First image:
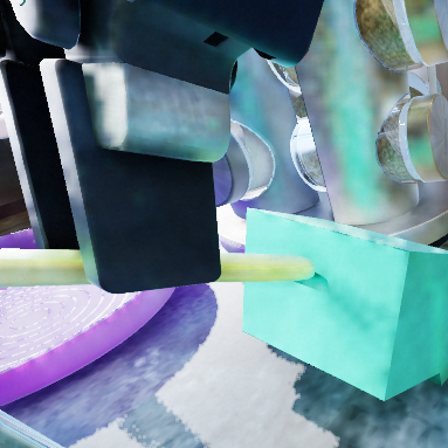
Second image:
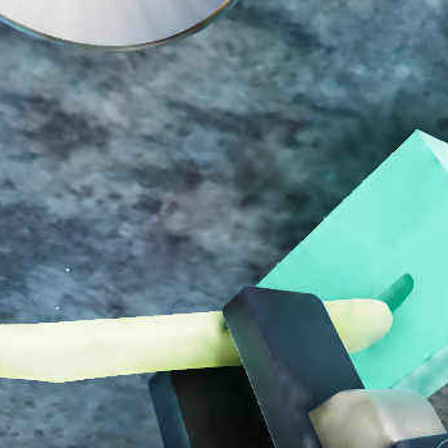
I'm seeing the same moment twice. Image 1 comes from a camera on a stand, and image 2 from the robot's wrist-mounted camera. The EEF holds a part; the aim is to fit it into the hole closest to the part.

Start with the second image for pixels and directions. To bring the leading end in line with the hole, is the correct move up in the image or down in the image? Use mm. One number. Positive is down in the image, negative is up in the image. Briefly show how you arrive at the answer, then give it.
Leading end at (379, 329), hole at (383, 306)
Gap along the axis ≈ 2.9 mm
Pushed straight in, it lands at (385, 329)
Its miss has a component of 22.6 px down in the image
Scale that way ≈ 3.84 px/mm
Offset = 22.6 / 3.84 = 5.9 mm
=> -5.9
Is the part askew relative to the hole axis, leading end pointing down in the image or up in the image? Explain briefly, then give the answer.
Leading end at (379, 329)
50 mm back along its center line: (228, 344)
If it were straight, that would be at (238, 336)
The difference has a component of 8.1 px down in the image
At about 5.23 px/mm, that's 8.1 / 5.23 = 1.5 mm
Its back end leans asin(1.5 / 50) = 2° that way, so its leading end points up in the image
=> up
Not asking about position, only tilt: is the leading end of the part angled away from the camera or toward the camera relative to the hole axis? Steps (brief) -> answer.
Leading end at (379, 329)
50 mm back along its center line: (228, 344)
If it were straight, that would be at (238, 336)
The difference has a component of 10.1 px away from the camera
At about 3.65 px/mm, that's 10.1 / 3.65 = 2.8 mm
Its back end leans asin(2.8 / 50) = 3° that way, so its leading end points toward the camera
=> toward
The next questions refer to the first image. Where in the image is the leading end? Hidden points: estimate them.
(305, 264)
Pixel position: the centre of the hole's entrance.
(305, 277)
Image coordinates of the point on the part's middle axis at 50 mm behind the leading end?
(131, 267)
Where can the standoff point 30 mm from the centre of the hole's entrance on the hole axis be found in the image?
(220, 279)
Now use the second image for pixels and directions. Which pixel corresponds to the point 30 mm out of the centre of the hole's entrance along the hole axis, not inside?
(311, 306)
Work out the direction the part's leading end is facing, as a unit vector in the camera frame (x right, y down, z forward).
[0.60, 0.08, 0.79]
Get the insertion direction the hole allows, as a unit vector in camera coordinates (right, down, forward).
[0.56, 0.12, 0.82]
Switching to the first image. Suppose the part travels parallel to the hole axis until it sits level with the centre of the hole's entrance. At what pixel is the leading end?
(312, 264)
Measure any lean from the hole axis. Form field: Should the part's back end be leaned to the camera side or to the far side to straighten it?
The back end should be leaned 3° to the far side.
